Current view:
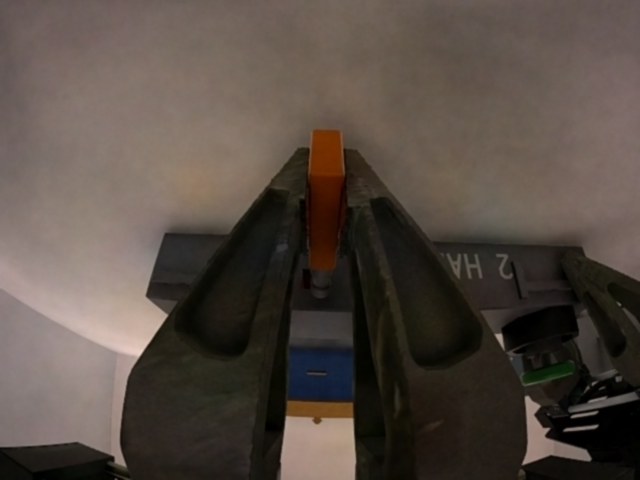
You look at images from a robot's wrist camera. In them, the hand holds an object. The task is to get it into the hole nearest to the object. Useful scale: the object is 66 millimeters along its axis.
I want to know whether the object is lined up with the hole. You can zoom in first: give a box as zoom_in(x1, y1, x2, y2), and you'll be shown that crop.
zoom_in(260, 230, 360, 330)
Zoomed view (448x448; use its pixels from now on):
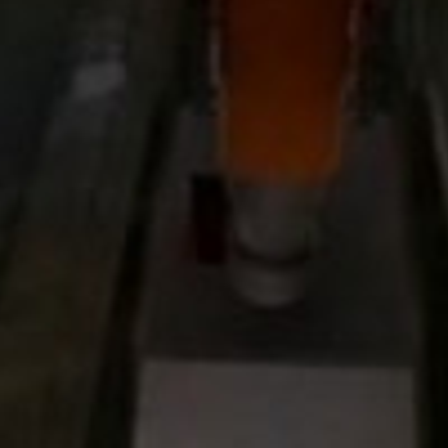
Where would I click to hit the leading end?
[270, 269]
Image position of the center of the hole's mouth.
[233, 220]
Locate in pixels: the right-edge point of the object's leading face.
[315, 269]
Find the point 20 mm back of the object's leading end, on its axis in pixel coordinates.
[276, 139]
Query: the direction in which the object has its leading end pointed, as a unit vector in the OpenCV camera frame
[-0.02, 0.64, 0.77]
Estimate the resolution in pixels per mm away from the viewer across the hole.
9.5
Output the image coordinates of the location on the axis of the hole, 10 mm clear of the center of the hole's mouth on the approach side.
[231, 171]
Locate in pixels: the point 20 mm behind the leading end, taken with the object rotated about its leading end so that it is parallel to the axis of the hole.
[271, 165]
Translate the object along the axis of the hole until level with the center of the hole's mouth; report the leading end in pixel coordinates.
[270, 290]
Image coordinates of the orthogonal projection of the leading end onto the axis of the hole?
[232, 198]
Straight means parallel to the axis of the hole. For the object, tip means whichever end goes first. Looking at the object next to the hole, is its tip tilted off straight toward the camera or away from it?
Its tip is tilted off toward the camera.
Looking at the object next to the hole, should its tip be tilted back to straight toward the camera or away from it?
Its tip should be tilted back away from the camera.
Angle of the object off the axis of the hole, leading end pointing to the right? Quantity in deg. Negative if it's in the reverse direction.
-1.3
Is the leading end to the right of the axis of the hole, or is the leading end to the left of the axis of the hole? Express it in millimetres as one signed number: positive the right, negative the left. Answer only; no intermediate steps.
+3.3
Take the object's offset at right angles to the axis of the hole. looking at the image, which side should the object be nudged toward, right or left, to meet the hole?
left
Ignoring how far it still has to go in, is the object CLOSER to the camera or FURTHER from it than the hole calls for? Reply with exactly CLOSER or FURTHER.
CLOSER
